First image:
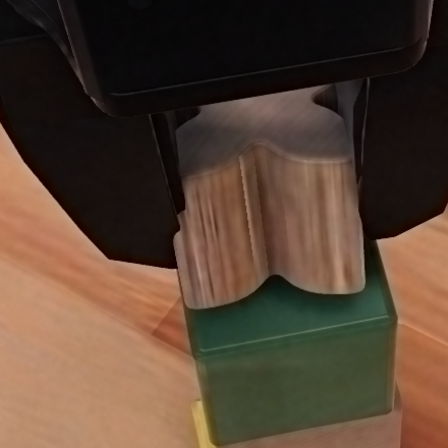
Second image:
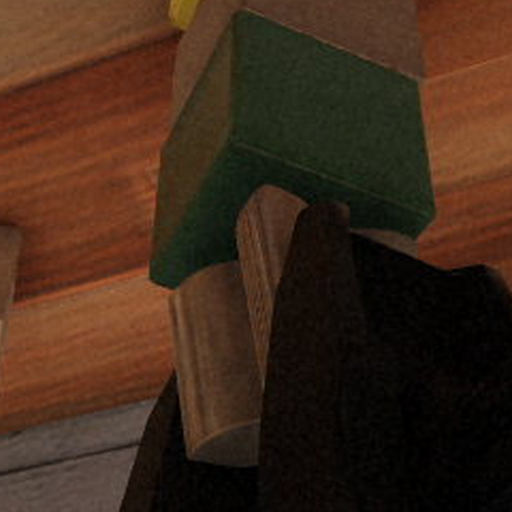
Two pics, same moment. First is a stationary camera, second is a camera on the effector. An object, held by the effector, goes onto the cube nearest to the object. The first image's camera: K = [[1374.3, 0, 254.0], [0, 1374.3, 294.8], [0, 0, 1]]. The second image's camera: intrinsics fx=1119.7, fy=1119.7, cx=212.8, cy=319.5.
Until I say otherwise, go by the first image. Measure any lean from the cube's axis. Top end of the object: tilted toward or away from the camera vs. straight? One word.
away
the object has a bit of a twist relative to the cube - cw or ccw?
cw
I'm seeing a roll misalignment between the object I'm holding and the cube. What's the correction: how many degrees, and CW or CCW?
6.8° CCW
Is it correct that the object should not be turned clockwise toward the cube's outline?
Yes
